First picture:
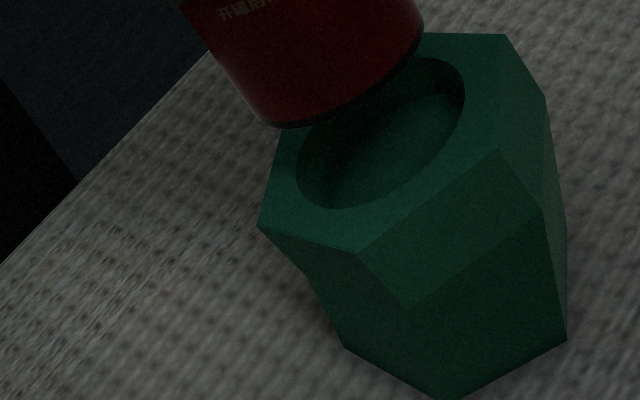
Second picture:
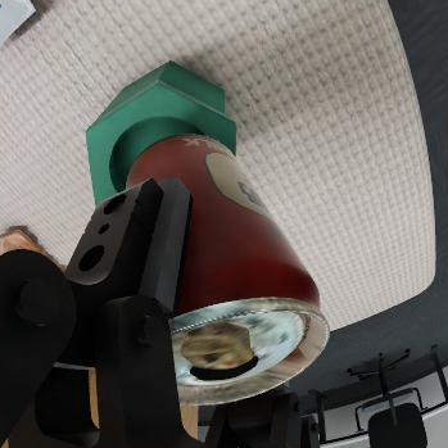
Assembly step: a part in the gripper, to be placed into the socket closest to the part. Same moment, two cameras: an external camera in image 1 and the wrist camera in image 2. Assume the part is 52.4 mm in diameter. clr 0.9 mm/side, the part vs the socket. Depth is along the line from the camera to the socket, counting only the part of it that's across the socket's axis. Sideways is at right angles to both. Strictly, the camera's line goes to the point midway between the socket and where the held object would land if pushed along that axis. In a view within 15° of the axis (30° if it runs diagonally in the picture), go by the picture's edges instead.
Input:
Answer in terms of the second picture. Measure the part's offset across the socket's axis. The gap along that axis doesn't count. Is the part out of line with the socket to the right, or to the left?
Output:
right
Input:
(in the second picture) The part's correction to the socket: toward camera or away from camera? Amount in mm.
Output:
Toward camera, 3 mm.
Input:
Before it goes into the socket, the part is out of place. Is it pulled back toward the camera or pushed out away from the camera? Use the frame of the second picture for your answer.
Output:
Pushed out
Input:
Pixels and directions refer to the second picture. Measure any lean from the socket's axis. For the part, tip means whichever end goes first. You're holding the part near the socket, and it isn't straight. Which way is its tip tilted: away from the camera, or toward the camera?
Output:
toward
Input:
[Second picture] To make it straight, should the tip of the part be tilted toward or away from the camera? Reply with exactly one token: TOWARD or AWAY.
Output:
AWAY
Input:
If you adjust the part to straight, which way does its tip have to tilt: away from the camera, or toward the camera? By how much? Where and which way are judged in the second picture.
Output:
Away from the camera, 6 degrees
